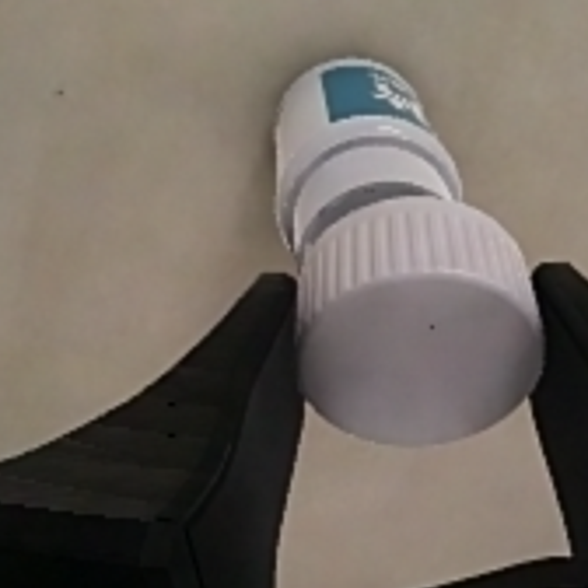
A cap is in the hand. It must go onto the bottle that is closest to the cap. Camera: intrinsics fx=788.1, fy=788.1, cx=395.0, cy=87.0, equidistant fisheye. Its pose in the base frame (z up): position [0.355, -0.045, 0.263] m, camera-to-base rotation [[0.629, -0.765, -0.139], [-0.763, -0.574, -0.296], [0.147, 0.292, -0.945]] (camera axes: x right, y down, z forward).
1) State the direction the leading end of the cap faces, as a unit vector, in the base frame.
[0.16, 0.00, -0.99]

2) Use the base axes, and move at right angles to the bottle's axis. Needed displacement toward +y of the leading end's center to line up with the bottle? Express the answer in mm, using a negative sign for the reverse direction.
-0.2

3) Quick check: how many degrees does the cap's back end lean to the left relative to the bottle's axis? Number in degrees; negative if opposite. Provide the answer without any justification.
7

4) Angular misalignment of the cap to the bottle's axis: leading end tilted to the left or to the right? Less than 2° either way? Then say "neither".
Right

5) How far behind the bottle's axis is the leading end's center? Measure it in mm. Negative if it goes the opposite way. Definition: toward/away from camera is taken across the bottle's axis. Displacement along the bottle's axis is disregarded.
-2.5

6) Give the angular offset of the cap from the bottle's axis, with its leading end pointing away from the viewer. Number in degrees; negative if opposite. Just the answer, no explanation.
-5

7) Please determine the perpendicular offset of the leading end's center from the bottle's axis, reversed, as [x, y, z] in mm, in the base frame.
[-3.9, -0.2, 0.0]

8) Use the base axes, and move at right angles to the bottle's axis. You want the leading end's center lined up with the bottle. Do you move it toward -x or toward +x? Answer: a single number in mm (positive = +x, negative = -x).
-3.9

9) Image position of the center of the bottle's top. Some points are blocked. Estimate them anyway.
(385, 261)

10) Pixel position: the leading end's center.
(412, 290)

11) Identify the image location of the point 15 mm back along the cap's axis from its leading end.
(419, 356)

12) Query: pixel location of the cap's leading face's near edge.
(384, 198)

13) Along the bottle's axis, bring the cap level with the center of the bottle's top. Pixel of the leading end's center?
(398, 244)
